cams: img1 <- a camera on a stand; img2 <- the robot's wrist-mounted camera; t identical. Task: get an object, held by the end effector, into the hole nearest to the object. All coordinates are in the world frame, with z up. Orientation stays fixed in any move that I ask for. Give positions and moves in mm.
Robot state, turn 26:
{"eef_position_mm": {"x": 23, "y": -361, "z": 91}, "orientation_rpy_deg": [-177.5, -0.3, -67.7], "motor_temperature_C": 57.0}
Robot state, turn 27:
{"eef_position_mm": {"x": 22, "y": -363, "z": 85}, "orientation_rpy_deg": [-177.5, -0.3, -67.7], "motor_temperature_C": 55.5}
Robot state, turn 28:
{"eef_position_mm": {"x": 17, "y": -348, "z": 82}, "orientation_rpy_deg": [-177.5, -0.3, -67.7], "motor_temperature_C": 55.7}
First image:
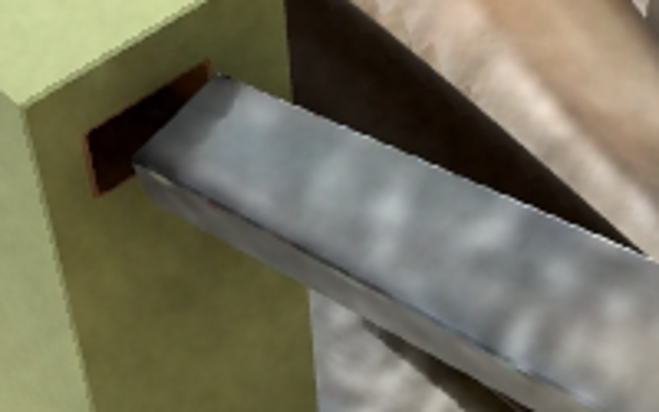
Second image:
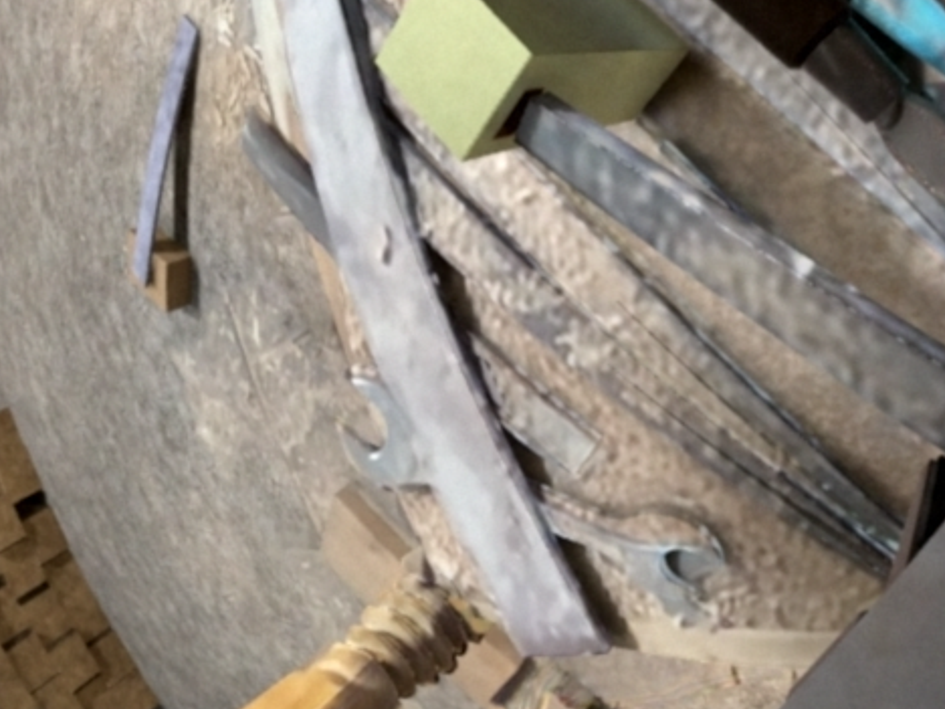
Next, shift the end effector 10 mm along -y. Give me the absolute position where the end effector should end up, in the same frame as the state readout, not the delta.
{"x": 17, "y": -358, "z": 82}
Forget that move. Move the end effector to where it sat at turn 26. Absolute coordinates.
{"x": 23, "y": -361, "z": 91}
